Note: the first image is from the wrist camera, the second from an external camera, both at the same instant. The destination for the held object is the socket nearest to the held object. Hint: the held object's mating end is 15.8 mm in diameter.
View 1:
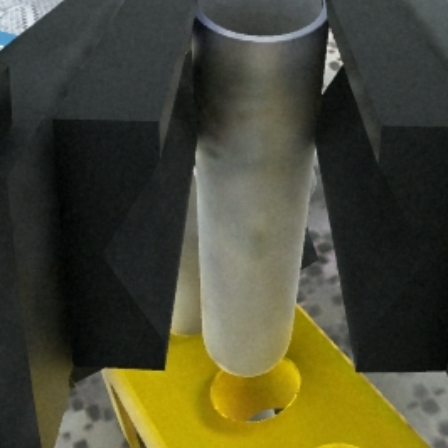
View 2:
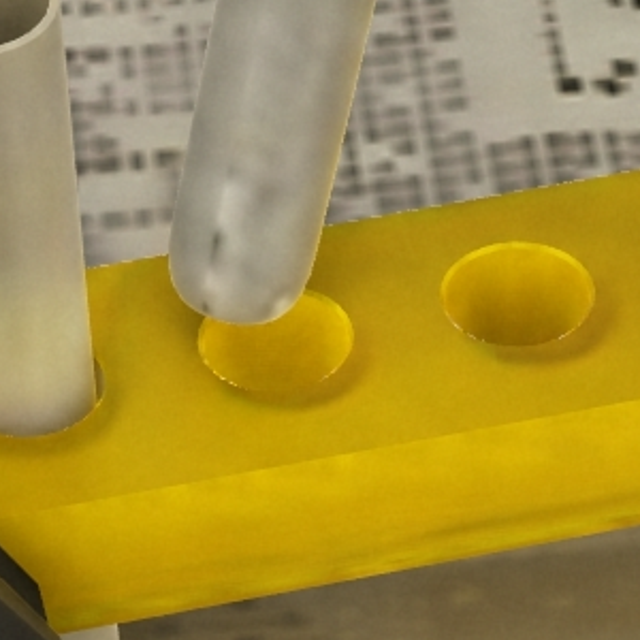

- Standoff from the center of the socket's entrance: 5.1 mm
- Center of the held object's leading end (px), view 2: (230, 300)
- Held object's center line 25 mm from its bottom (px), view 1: (250, 266)
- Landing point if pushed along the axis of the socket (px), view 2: (232, 334)

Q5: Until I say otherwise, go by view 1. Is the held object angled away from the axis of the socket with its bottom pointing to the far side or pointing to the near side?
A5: Far side

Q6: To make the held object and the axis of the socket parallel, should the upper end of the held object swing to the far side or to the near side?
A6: Far side
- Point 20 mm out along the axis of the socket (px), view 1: (229, 312)
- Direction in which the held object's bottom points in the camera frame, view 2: [-0.18, 0.85, 0.50]
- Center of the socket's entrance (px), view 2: (275, 337)
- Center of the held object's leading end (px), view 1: (246, 349)
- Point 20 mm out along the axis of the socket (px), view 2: (267, 199)
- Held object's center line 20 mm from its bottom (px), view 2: (264, 142)

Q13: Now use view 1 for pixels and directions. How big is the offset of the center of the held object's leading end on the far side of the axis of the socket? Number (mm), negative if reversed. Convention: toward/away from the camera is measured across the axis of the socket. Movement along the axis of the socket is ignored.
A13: +4.7

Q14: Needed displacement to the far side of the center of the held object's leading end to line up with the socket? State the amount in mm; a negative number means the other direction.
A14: -4.7
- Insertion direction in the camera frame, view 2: [0.05, 0.75, 0.66]
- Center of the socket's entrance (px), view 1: (255, 386)
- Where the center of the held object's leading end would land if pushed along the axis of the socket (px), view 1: (252, 367)

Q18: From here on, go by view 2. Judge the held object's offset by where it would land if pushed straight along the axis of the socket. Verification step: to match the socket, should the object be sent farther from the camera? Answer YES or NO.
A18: NO

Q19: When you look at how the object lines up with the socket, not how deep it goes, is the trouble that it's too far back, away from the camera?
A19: Yes
